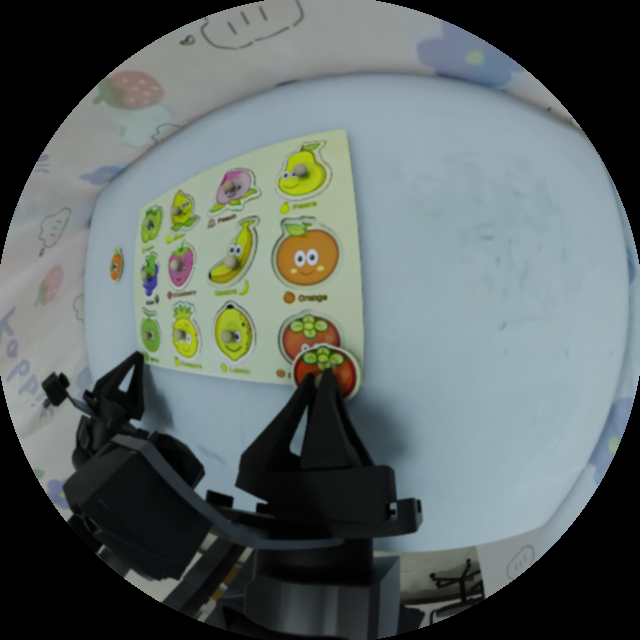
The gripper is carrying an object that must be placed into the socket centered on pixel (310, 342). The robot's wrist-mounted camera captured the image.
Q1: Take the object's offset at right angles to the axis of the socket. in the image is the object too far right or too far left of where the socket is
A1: too far right

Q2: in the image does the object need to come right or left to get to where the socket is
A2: left

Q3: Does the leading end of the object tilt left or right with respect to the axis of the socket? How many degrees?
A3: right, 4°

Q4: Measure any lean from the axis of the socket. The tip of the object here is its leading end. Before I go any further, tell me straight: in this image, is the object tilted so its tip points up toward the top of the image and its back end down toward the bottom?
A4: No

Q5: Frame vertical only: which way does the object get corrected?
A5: Toward the top

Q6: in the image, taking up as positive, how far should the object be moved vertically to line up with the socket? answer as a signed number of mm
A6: +22.9 mm
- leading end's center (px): (325, 375)
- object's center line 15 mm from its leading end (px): (318, 379)
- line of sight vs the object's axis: 22°
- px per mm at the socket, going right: 1.2
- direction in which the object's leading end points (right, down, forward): [0.33, 0.03, 0.94]
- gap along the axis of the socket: 8.0 mm
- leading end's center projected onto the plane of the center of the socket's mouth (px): (327, 371)
